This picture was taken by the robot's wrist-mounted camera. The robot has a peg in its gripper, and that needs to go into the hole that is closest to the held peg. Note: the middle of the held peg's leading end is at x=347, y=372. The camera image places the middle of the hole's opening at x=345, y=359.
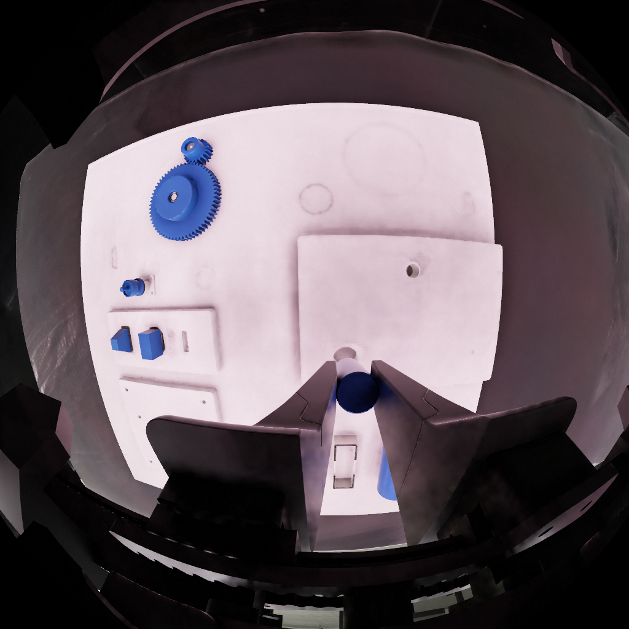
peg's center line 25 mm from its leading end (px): x=351, y=380
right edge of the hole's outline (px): x=358, y=356
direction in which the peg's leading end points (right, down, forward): [0.05, 0.07, 1.00]
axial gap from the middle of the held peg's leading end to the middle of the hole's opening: 31.8 mm
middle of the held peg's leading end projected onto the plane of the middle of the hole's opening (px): x=344, y=353
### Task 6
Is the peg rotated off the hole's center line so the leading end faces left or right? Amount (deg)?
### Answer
3° left
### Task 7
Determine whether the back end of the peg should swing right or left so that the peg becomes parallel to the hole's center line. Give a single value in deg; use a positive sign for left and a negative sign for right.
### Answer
3
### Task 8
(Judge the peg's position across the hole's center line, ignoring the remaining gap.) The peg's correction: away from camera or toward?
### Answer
Away from the camera.
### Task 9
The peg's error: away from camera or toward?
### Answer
Toward the camera.
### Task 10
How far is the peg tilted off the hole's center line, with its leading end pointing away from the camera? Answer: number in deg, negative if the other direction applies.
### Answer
13
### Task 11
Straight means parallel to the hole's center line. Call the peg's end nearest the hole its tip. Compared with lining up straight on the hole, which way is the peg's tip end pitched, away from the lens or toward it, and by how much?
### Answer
Away from the lens, 13°
